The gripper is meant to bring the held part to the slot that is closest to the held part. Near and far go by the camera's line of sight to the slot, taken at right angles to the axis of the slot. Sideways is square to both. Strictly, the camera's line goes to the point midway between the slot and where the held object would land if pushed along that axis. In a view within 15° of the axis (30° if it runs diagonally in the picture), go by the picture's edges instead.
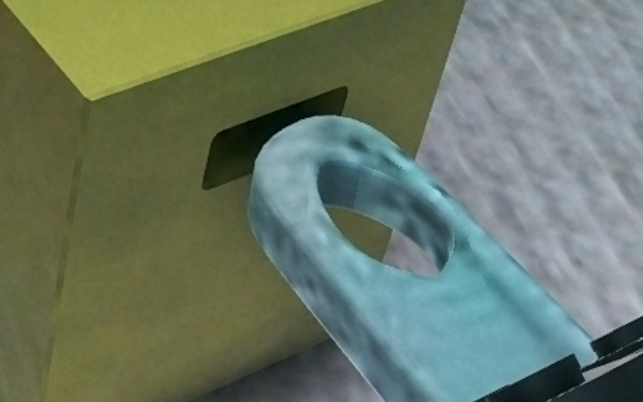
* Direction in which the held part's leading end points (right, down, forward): [-0.58, -0.66, 0.49]
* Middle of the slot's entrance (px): (275, 137)
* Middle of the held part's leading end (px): (287, 145)
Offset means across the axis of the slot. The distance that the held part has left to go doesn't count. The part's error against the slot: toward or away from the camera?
Toward
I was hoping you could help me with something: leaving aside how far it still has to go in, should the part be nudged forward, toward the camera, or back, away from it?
back
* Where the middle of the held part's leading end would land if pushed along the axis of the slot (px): (256, 111)
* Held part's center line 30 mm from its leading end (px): (445, 319)
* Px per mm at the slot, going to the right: 8.3
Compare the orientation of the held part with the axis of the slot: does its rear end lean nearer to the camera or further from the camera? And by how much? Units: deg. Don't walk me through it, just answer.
Nearer, 1 degree
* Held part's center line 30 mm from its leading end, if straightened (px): (447, 320)
